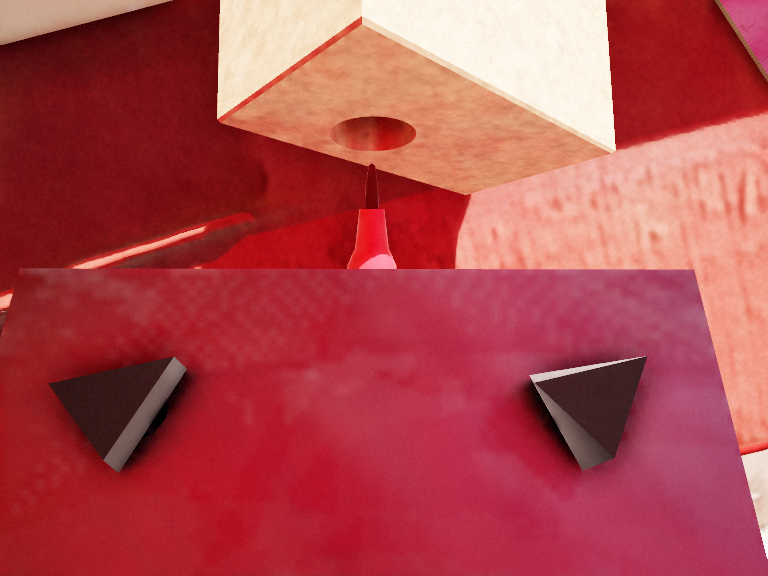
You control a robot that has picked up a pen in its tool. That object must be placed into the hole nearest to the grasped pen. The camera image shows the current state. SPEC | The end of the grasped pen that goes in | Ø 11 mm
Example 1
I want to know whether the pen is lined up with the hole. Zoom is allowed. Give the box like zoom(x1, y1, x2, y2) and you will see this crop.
zoom(250, 50, 500, 300)
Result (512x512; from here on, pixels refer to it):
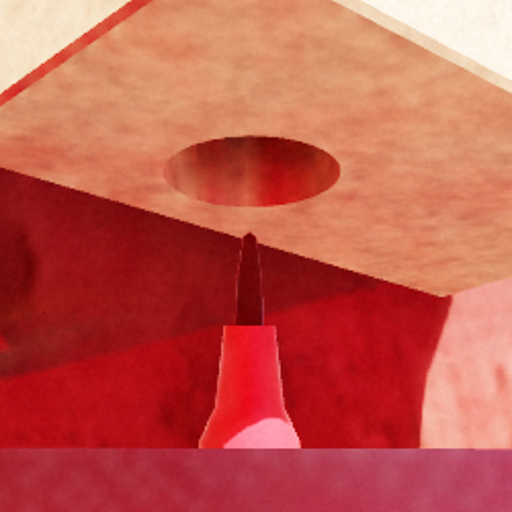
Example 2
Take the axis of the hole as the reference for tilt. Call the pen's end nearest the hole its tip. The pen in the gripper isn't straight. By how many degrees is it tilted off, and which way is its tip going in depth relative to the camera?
15°, tip toward the camera
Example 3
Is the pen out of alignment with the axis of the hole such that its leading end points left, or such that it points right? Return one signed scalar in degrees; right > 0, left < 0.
+1
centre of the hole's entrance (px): (252, 174)
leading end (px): (249, 231)
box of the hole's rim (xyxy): [163, 135, 341, 207]
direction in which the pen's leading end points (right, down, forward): [0.00, -0.99, -0.13]
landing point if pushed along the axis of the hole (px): (248, 174)
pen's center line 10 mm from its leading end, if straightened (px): (250, 345)
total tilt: 15°
